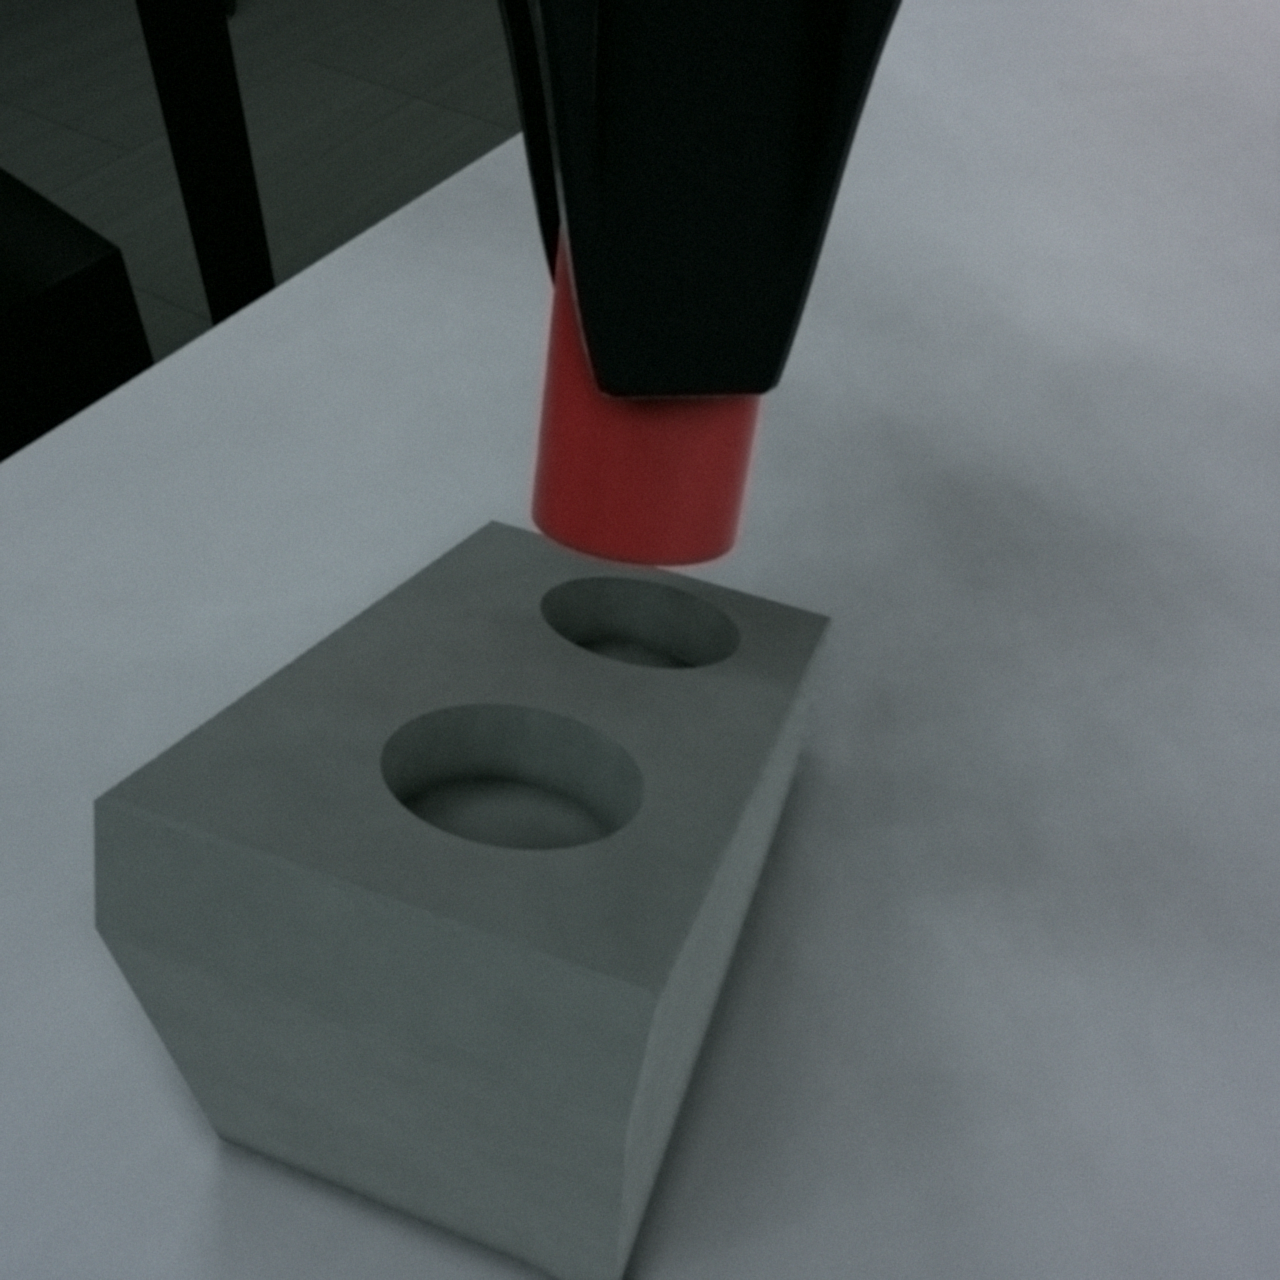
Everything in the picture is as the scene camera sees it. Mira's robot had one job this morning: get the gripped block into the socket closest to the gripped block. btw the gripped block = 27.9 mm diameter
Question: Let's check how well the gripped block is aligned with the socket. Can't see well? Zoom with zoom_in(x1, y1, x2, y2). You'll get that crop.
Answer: zoom_in(470, 350, 880, 760)
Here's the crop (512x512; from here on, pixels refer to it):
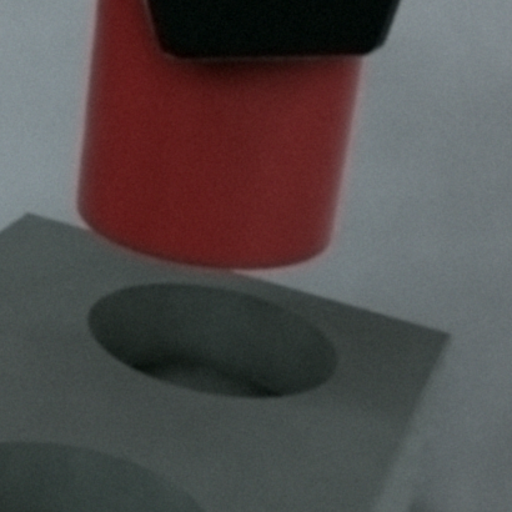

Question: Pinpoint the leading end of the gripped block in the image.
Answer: (204, 223)

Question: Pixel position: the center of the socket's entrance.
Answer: (213, 336)

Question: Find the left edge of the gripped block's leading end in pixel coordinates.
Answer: (76, 203)

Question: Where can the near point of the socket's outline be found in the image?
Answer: (204, 392)

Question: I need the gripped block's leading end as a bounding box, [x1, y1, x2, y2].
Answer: [75, 179, 332, 273]

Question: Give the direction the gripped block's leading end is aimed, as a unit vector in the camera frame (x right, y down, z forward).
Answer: [-0.13, 0.90, 0.42]

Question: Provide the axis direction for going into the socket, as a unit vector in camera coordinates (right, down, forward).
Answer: [-0.18, 0.89, 0.43]

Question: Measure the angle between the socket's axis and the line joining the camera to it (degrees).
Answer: 66°

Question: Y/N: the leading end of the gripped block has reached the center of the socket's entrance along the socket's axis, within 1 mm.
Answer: no

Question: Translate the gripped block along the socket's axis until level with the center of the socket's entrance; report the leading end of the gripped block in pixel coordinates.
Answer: (181, 344)

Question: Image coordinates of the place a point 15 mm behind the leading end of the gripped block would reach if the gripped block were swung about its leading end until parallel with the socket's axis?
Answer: (229, 89)

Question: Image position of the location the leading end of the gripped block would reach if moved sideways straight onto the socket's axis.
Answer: (237, 217)

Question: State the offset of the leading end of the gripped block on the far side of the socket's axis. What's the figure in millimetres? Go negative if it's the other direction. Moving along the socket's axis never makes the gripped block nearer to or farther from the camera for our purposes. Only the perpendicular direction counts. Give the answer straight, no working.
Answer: -3.7

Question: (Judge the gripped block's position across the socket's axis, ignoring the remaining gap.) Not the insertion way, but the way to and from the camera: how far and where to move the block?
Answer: 3.7 mm farther from the camera

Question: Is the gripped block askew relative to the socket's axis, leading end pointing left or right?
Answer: right

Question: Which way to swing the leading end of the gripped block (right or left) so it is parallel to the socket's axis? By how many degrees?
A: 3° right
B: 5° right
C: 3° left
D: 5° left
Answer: C

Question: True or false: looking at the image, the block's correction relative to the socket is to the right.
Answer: True

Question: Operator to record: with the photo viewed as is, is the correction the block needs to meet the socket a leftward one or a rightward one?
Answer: Rightward

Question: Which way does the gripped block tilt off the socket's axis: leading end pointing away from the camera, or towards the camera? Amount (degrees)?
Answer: towards, 1°
